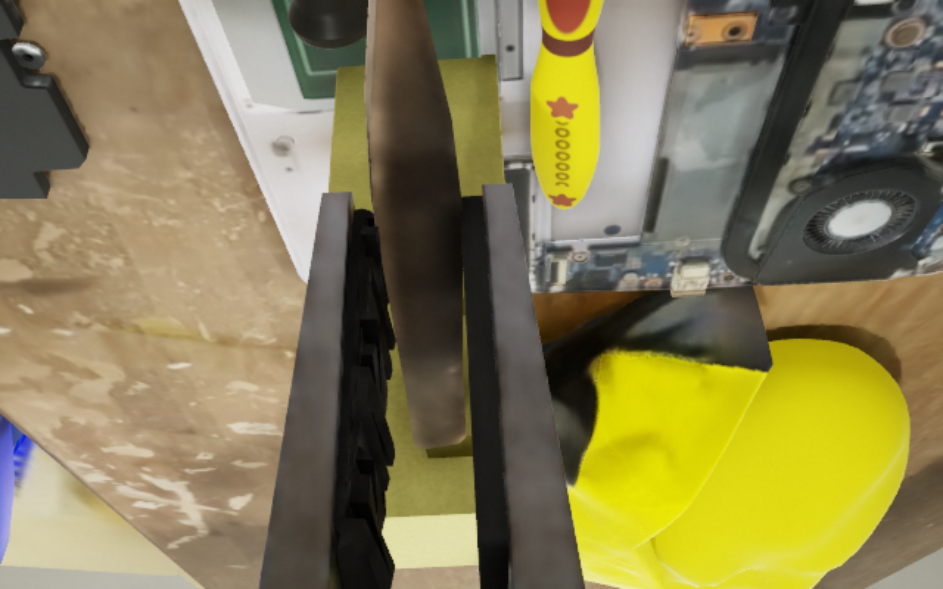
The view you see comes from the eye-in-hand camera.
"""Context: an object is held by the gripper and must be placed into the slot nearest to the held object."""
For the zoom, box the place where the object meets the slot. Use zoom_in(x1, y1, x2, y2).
zoom_in(390, 320, 550, 480)
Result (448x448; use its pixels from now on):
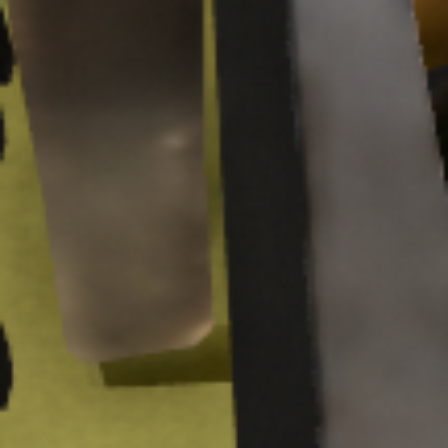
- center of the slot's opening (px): x=173, y=355
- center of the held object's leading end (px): x=138, y=341
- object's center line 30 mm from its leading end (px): x=115, y=92
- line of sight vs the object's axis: 28°
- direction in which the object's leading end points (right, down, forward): [0.02, 0.62, 0.79]
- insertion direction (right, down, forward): [0.06, 0.52, 0.85]
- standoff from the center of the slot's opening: 1.5 mm
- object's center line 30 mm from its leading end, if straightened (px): x=90, y=147

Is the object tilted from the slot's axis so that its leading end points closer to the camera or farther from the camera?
closer

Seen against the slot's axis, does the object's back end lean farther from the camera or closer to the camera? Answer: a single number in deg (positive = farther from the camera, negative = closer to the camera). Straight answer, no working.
6

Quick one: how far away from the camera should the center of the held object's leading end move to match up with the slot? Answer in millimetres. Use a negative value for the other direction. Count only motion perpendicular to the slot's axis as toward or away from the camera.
-1.0

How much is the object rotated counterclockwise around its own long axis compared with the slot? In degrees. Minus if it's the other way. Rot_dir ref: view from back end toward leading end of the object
9

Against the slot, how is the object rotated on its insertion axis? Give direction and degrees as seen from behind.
Anticlockwise 9°

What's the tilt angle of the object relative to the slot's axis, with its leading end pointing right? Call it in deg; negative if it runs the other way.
-4

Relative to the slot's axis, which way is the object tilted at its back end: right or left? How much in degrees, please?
right, 4°

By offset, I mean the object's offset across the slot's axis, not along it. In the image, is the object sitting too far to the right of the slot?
No

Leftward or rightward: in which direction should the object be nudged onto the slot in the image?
Rightward
